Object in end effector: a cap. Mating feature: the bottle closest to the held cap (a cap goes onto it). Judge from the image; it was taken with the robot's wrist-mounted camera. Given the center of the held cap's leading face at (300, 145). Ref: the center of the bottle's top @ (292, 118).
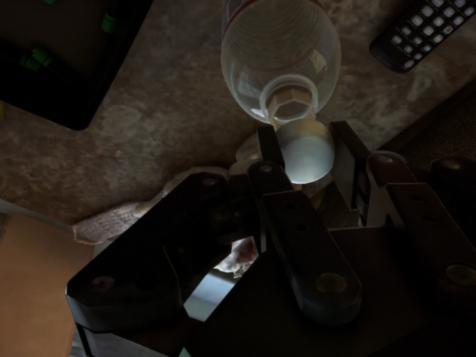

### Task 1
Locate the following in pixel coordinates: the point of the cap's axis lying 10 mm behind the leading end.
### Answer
(304, 159)

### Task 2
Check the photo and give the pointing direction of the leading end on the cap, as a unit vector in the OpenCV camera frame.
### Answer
[-0.05, -0.61, 0.79]

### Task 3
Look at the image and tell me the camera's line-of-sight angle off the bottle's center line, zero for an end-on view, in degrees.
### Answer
38

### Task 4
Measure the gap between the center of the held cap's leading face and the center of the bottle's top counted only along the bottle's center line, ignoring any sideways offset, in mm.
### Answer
18

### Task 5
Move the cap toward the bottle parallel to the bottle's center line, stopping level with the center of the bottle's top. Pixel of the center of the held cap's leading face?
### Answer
(295, 120)

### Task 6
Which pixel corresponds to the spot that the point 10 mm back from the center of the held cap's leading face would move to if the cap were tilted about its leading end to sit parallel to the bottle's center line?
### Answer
(304, 161)

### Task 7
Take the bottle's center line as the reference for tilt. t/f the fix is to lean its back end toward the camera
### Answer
false

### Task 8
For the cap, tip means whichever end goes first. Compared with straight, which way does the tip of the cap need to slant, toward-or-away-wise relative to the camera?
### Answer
Toward the camera

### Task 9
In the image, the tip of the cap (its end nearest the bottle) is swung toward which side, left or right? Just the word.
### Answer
left

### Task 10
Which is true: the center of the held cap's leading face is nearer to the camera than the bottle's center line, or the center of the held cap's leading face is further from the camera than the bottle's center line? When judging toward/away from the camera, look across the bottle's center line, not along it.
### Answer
further

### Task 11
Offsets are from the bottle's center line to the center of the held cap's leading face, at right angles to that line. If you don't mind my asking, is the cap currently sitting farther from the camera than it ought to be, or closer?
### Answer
farther
